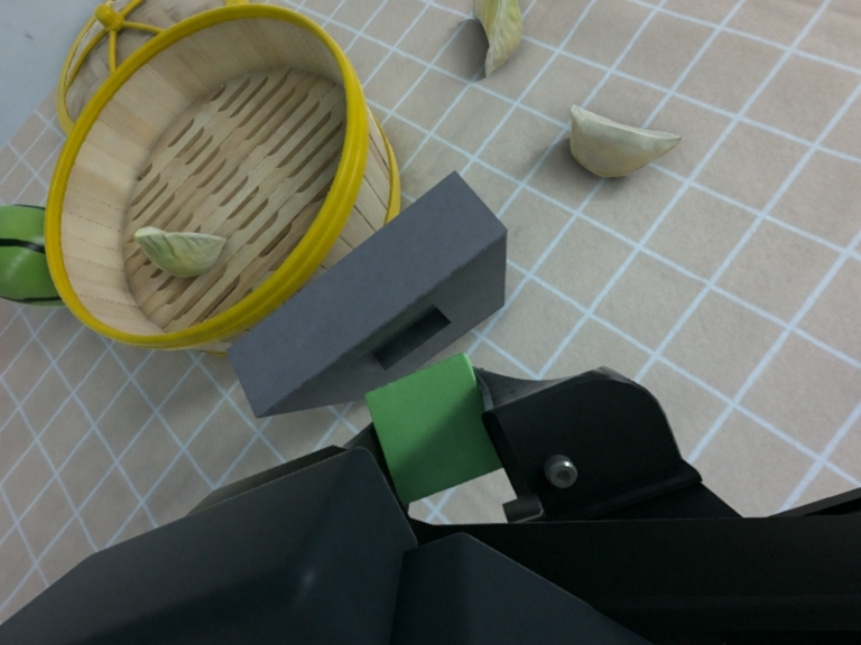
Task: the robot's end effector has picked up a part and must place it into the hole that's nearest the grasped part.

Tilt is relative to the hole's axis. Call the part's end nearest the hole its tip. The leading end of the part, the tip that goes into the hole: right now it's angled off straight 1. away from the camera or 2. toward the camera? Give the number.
2
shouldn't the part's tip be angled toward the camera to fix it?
no
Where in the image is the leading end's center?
(422, 373)
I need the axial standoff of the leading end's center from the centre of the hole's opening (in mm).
15.6 mm
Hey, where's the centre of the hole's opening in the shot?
(404, 343)
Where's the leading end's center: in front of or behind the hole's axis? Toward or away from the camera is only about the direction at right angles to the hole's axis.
In front
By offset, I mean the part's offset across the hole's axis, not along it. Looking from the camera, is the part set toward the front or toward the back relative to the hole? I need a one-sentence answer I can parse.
It is set toward the front.
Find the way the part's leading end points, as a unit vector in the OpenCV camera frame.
[-0.37, -0.90, 0.22]
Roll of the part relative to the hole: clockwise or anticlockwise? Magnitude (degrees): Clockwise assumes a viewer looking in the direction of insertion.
Clockwise, 2°
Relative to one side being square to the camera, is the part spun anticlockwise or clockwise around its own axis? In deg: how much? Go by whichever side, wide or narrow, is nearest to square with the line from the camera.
Anticlockwise, 11°
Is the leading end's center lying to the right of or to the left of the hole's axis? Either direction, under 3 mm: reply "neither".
neither
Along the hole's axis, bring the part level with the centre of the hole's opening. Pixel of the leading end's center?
(400, 338)
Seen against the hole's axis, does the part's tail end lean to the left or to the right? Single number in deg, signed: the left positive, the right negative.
12
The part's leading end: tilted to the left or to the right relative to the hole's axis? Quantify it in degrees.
Right, 12°
